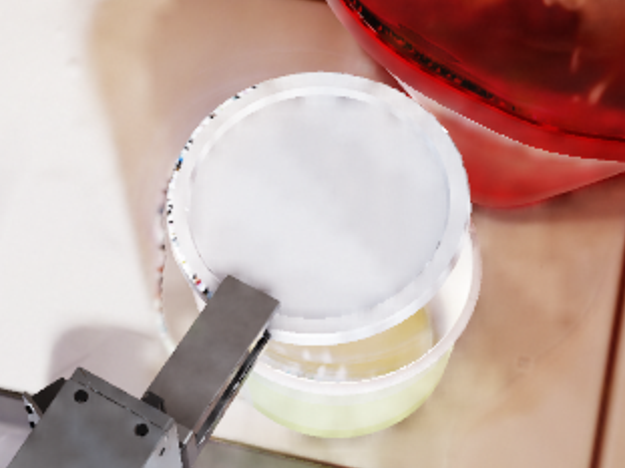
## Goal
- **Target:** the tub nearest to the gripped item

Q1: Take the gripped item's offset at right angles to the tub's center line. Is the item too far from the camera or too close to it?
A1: Too far from the camera, by 15.4 mm.
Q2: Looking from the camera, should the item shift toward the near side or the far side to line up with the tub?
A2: Near side
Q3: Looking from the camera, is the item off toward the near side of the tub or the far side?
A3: Far side
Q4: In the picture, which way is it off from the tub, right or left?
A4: left
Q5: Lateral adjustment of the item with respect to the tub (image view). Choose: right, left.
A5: Right
